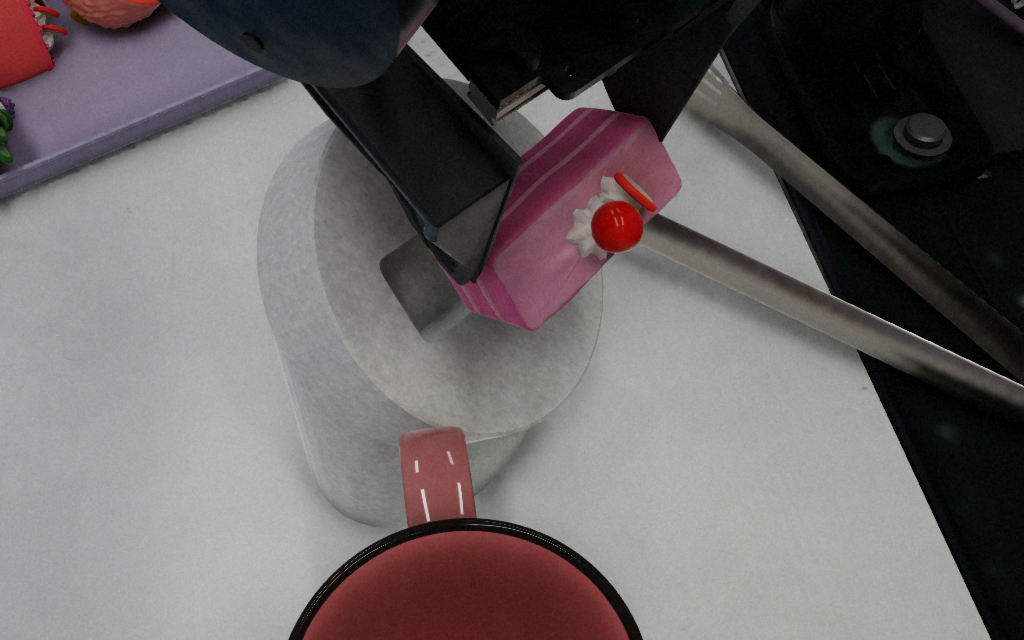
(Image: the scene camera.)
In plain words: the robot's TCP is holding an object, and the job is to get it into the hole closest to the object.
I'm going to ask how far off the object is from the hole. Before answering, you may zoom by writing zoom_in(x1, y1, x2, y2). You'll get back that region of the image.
zoom_in(200, 0, 690, 490)
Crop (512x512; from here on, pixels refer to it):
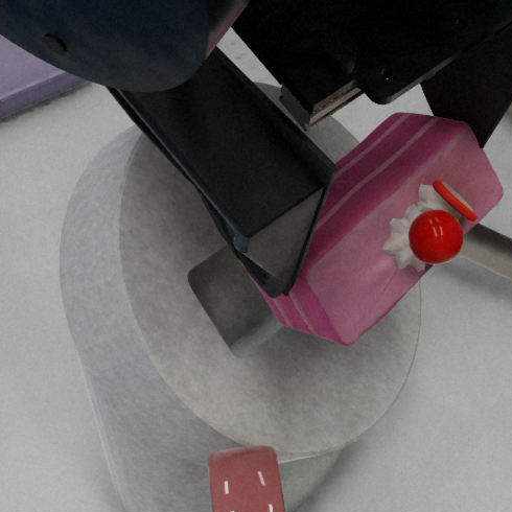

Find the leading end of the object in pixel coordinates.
(340, 214)

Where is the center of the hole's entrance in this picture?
(283, 264)

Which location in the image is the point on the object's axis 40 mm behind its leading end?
(429, 229)

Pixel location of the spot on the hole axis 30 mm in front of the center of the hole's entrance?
(347, 239)

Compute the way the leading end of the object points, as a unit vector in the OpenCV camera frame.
[-0.57, -0.17, 0.80]

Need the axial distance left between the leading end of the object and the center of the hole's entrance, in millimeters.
36.5 mm

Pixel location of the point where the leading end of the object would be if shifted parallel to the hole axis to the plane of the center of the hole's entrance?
(262, 247)

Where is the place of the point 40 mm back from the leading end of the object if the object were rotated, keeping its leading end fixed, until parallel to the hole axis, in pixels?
(439, 172)

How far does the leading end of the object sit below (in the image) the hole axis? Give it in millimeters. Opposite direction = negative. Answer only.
-7.3

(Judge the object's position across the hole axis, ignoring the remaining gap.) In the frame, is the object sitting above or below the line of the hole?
Above

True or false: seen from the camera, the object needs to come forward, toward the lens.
False

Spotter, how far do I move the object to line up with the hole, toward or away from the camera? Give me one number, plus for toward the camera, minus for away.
-5.3 mm

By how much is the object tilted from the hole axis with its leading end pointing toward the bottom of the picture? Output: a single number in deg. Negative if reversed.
-18

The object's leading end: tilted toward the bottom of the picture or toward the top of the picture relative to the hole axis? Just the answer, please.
Up

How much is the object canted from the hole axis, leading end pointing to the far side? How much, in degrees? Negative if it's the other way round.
13

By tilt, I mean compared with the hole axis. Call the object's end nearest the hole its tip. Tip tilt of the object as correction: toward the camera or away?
As correction, the tip should be tilted 13° toward the camera.

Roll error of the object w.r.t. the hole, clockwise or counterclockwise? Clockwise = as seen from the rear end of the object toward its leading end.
Counterclockwise

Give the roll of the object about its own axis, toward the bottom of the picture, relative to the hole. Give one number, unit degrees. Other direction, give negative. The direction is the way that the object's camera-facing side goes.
10

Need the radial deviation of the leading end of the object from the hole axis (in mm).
9.0 mm
